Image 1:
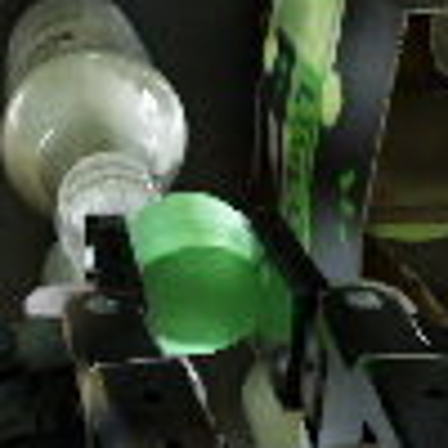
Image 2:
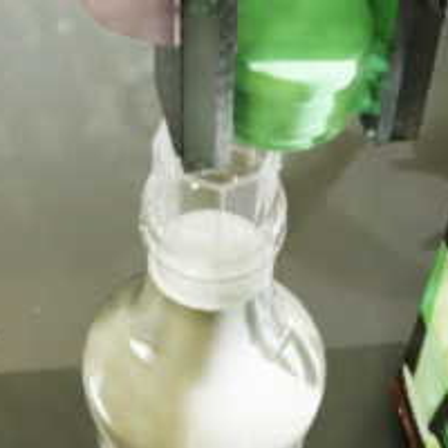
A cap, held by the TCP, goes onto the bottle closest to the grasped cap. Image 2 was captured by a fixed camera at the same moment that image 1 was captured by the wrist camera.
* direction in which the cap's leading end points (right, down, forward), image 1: [0.01, -0.54, 0.84]

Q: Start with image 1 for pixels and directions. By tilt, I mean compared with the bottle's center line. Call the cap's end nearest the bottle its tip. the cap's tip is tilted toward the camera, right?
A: yes

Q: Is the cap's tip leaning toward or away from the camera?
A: It's leaning toward the camera.
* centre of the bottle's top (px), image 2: [217, 141]
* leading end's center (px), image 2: [277, 86]
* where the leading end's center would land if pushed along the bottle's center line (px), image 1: [175, 236]
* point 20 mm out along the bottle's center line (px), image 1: [134, 313]
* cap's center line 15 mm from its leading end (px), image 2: [288, 20]

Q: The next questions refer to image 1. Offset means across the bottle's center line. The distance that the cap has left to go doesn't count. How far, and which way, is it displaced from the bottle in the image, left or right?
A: 11.7 mm right
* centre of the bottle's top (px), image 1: [121, 260]
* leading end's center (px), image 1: [179, 247]
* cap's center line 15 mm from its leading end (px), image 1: [193, 294]
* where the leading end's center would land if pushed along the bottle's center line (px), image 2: [274, 108]

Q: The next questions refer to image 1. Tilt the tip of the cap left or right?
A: Left

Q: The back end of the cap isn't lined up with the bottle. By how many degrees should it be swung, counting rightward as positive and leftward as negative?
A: +2°

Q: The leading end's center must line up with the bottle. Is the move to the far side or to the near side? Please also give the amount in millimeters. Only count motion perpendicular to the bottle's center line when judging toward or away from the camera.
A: far side, 1.8 mm

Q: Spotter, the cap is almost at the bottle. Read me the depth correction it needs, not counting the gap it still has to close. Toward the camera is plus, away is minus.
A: -1.8 mm
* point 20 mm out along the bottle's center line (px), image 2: [223, 44]
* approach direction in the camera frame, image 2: [-0.06, 0.54, 0.84]
